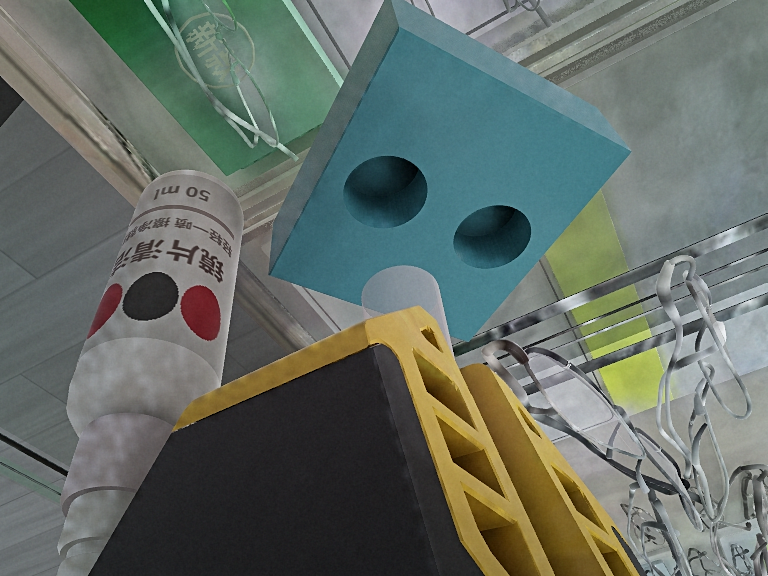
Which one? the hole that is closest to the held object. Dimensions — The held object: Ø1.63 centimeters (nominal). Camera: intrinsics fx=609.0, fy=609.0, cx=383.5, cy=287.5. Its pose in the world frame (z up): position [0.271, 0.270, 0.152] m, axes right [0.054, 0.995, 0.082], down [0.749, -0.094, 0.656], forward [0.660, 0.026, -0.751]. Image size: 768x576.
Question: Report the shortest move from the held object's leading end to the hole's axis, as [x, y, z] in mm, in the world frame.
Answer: [-4.4, -0.2, 0.0]

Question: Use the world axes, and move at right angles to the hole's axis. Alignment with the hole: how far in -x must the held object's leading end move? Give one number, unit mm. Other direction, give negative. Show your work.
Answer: Move right ≈ 0.2 mm, along [-0.08, 1.00, 0.00]
Move away from the camera ≈ -4.4 mm, along [1.00, 0.08, 0.00]
x: 0.2 × -0.08 + -4.4 × 1.0 = -4.4 mm
Answer: 4.4

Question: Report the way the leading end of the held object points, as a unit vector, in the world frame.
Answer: [0.00, -0.01, -1.00]

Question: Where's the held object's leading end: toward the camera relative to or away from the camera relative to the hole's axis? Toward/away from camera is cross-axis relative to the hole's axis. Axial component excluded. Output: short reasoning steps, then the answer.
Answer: Leading end at (400, 295), hole at (385, 193)
Gap along the axis ≈ 32.7 mm
Pushed straight in, it lands at (387, 208)
Its miss has a component of 15.1 px away from the camera
Scale that way ≈ 3.41 px/mm
Offset = 15.1 / 3.41 = 4.4 mm
Answer: away
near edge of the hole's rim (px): (379, 156)
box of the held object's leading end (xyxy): [361, 265, 439, 323]
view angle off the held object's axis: 42°
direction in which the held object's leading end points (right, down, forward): [-0.09, -0.65, 0.75]
